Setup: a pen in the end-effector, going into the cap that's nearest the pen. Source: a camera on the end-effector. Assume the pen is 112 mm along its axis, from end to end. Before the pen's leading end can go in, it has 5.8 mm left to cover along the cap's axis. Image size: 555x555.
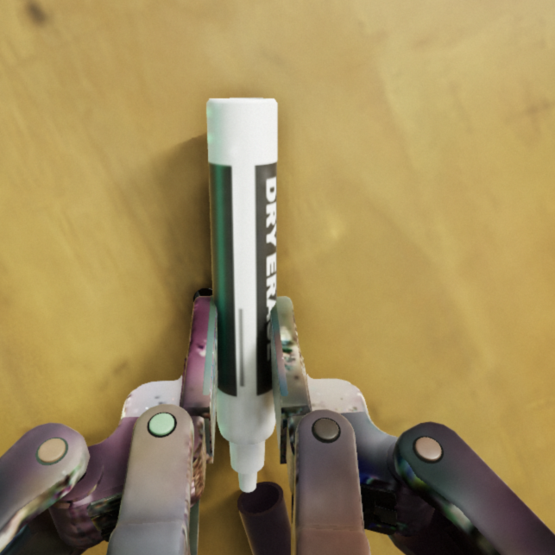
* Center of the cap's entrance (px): (260, 498)
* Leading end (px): (247, 486)
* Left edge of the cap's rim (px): (241, 505)
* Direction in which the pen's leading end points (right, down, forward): [0.00, 0.96, 0.26]
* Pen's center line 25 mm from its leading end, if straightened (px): (227, 412)
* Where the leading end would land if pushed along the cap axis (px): (252, 502)
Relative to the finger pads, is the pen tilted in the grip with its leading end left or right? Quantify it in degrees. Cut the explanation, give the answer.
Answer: 0 degrees
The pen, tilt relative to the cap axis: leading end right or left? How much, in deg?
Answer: 12 degrees left
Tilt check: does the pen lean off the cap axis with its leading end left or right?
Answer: Left
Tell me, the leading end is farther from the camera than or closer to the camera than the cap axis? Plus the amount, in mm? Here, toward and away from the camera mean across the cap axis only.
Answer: 0.6 mm closer
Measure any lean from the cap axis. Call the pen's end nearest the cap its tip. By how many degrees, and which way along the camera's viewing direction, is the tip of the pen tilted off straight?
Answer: 6° away from the camera
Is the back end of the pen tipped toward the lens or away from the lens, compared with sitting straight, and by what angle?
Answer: Toward the lens, 6°
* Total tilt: 13 degrees
